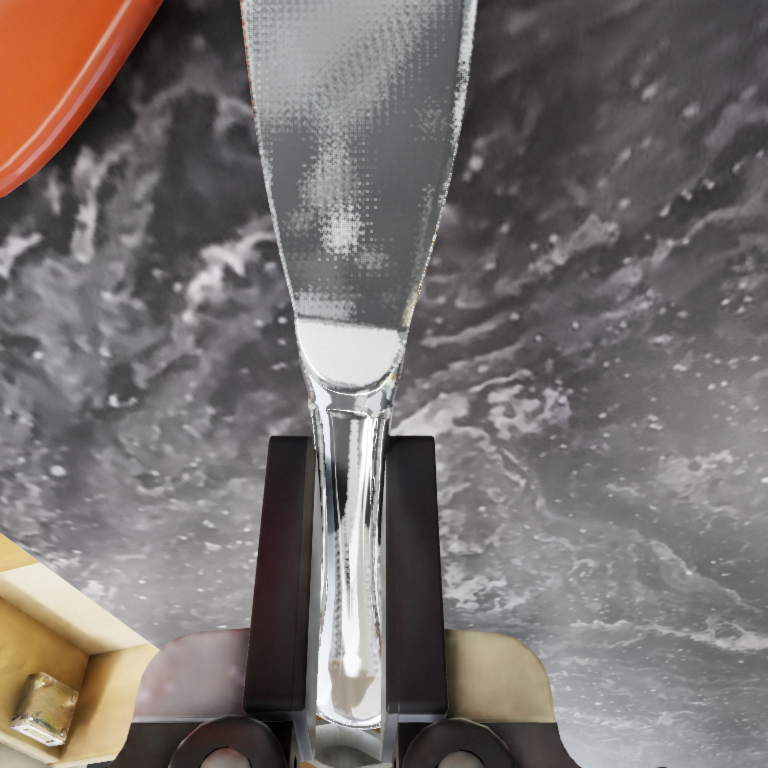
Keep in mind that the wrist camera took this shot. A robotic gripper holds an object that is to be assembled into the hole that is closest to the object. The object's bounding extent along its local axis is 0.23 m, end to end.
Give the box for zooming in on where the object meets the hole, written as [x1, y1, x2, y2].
[220, 478, 510, 768]
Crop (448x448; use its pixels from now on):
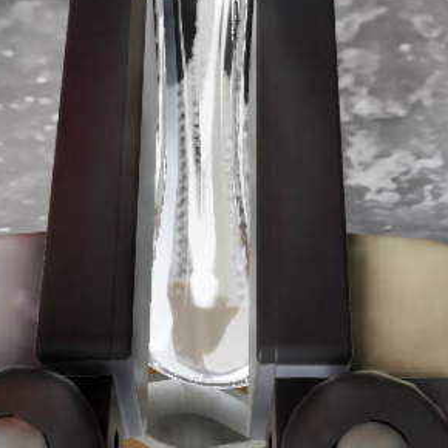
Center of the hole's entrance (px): (185, 413)
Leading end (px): (203, 375)
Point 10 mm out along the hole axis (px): (182, 388)
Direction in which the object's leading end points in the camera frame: [-0.02, 0.71, 0.70]
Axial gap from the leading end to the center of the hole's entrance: 1.4 mm
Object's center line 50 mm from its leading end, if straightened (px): (187, 215)
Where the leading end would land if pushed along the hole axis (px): (204, 379)
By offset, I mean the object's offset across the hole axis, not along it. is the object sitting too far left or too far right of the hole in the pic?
too far right
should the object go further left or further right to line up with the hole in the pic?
further left
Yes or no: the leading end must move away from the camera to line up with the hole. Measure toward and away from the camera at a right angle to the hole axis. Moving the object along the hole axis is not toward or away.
No
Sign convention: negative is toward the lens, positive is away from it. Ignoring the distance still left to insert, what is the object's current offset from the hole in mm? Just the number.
4.4
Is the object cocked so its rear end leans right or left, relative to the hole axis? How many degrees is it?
Right, 2°
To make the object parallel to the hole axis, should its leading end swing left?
No
